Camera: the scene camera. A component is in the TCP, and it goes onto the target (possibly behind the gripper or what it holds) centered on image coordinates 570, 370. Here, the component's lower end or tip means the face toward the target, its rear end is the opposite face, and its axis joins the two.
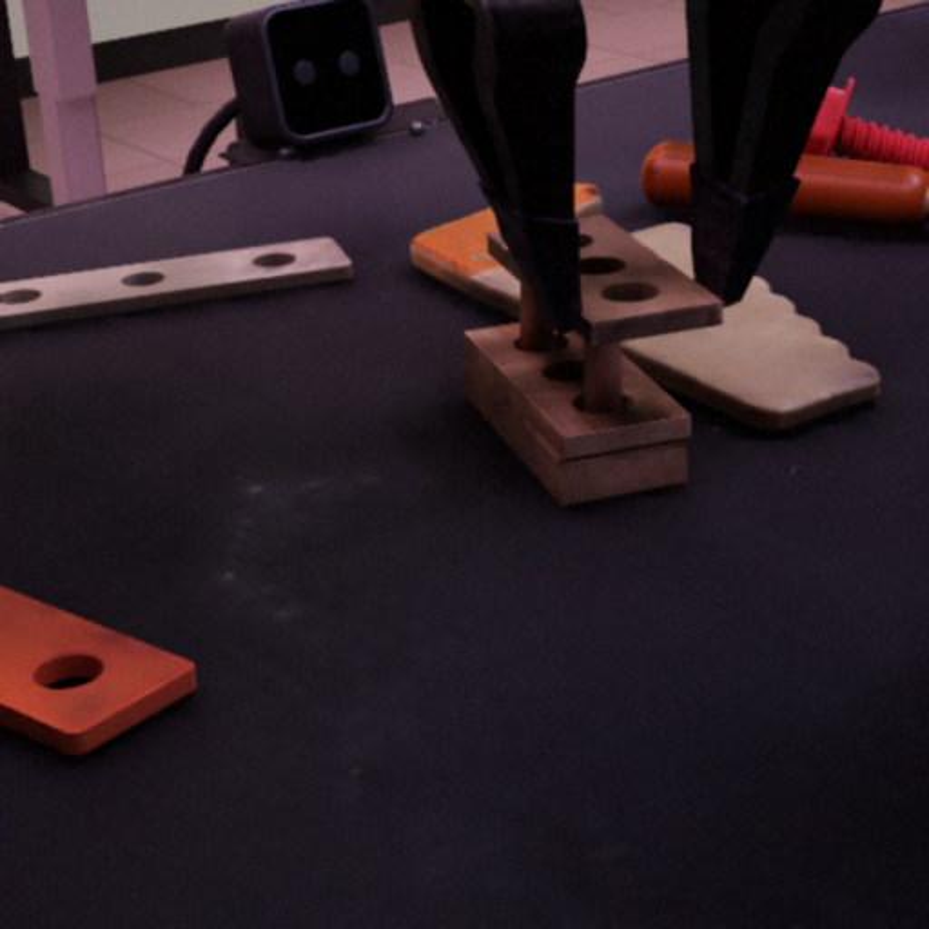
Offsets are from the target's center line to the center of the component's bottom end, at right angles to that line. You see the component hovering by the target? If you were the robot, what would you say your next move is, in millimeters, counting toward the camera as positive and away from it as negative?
-6.2 mm
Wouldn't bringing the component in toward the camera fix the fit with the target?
No
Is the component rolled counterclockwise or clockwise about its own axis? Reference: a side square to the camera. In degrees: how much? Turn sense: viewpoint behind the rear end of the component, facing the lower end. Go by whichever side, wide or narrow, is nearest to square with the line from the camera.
19.7° counterclockwise
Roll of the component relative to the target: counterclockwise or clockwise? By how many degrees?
0.5° clockwise
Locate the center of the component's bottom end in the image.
[598, 287]
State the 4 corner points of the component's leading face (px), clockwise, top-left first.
[487, 253], [604, 236], [723, 324], [591, 346]
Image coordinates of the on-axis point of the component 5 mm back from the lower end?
[597, 265]
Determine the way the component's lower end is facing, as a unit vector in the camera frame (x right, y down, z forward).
[0.06, 0.92, 0.39]
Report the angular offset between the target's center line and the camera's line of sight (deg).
68.4
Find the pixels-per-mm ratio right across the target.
4.5
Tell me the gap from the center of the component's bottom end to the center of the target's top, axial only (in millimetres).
21.7
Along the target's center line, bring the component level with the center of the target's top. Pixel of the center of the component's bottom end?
[601, 379]
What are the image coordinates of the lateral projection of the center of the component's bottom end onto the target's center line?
[567, 279]
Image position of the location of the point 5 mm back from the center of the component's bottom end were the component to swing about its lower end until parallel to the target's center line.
[597, 265]
